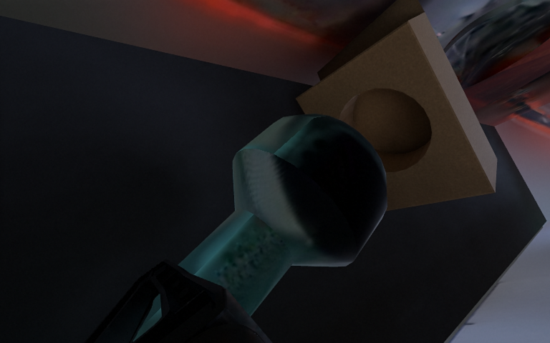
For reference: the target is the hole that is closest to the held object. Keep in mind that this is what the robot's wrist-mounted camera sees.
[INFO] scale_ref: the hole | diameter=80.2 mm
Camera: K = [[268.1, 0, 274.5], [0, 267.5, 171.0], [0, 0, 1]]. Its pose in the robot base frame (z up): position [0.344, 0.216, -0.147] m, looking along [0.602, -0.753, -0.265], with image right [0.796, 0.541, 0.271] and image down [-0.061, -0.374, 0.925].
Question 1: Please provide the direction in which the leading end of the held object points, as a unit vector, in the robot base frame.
[0.83, 0.22, -0.51]
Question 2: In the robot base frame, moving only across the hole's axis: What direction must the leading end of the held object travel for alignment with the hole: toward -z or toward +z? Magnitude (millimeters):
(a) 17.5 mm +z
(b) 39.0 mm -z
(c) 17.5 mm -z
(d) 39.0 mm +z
a
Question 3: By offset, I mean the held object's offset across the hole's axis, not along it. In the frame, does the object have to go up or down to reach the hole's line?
It has to go down in the frame.
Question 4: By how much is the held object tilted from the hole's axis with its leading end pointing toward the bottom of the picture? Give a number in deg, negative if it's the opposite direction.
-12
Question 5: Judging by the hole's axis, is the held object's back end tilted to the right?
no
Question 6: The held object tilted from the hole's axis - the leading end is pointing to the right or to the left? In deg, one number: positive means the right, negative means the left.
6
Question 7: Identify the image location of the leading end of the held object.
(330, 163)
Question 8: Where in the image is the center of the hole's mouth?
(380, 133)
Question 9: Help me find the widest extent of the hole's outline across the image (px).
95
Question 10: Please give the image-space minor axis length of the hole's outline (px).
83
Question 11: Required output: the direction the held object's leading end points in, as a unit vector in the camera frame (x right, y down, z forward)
[0.64, -0.61, 0.47]
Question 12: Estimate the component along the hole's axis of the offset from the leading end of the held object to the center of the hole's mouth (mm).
108.0
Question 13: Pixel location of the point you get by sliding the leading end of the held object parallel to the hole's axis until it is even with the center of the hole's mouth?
(387, 102)
